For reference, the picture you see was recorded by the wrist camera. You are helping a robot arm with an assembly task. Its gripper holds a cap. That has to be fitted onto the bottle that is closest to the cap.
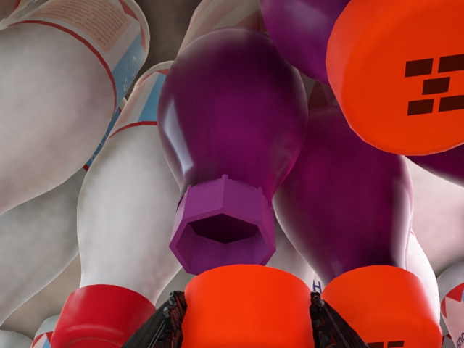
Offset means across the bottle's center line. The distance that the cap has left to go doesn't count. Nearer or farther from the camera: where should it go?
nearer

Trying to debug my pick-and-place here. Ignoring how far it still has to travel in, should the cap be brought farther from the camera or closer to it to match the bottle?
Closer

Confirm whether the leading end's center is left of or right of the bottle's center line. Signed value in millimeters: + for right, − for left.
6.4

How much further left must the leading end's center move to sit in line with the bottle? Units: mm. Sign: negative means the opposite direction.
6.4

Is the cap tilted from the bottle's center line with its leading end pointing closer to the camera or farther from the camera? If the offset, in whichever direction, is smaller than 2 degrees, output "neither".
Closer

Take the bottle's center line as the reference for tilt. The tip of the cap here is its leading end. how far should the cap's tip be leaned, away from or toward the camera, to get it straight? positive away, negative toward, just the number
+8°

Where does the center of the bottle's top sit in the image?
[221, 248]

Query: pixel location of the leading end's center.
[247, 300]

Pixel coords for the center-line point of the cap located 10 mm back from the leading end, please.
[247, 342]

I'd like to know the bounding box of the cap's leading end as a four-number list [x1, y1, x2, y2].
[183, 264, 312, 329]

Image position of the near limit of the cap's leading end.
[250, 264]

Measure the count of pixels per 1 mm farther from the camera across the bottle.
3.0

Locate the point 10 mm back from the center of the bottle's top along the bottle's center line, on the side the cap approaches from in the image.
[219, 283]

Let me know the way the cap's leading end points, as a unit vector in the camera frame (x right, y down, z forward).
[0.04, -0.70, 0.71]

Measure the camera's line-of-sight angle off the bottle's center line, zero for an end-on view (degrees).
47

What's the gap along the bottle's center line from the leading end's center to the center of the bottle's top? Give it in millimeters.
6.2 mm

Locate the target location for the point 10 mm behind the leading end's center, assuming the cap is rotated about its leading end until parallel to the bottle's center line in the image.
[247, 339]

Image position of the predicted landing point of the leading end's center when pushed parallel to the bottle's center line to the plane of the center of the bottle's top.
[247, 279]
